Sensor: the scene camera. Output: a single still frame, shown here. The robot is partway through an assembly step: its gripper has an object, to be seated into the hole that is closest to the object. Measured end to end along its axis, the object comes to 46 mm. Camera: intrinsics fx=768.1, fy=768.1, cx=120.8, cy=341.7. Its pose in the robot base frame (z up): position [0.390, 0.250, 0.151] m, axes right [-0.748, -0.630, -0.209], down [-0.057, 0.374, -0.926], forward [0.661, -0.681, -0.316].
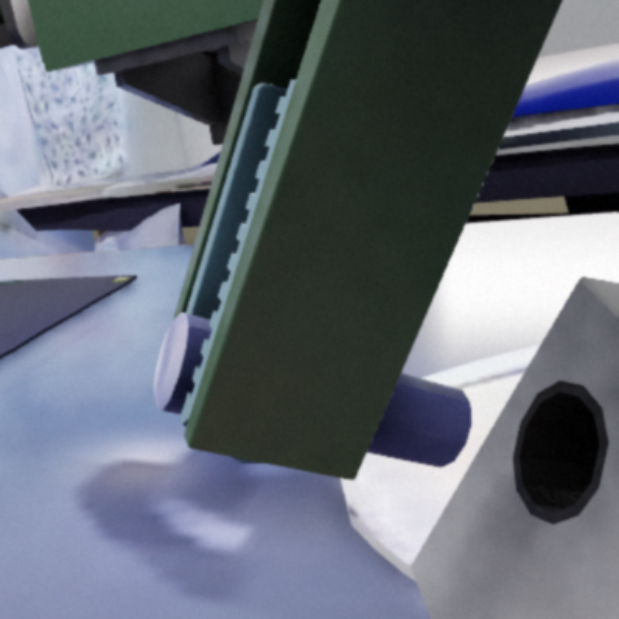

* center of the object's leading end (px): (452, 428)
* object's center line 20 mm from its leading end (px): (332, 402)
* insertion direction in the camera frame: [0.98, 0.15, 0.11]
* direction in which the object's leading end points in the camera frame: [0.96, 0.22, 0.16]
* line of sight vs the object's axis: 57°
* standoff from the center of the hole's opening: 14.3 mm
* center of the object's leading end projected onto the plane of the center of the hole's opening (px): (538, 440)
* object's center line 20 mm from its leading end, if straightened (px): (328, 410)
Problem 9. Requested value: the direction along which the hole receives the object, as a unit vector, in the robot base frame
[-0.67, -0.64, -0.37]
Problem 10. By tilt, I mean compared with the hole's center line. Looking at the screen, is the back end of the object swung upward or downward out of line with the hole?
upward
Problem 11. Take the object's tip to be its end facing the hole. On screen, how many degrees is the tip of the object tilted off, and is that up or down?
4°, down
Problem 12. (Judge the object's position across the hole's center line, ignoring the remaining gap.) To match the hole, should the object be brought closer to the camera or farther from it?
Closer
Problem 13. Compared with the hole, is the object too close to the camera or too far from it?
Too far
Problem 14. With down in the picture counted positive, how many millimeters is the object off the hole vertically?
-1.3 mm
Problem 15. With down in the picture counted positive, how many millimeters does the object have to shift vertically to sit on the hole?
1.3 mm
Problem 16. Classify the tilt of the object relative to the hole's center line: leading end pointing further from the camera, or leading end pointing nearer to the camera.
further
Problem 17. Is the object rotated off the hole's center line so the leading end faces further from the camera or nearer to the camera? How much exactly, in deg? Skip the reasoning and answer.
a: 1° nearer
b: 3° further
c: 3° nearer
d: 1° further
b
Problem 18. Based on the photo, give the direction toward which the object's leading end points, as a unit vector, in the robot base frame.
[-0.63, -0.63, -0.45]
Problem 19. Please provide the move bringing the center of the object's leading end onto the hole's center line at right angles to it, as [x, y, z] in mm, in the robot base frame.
[-3.2, 3.2, 0.3]
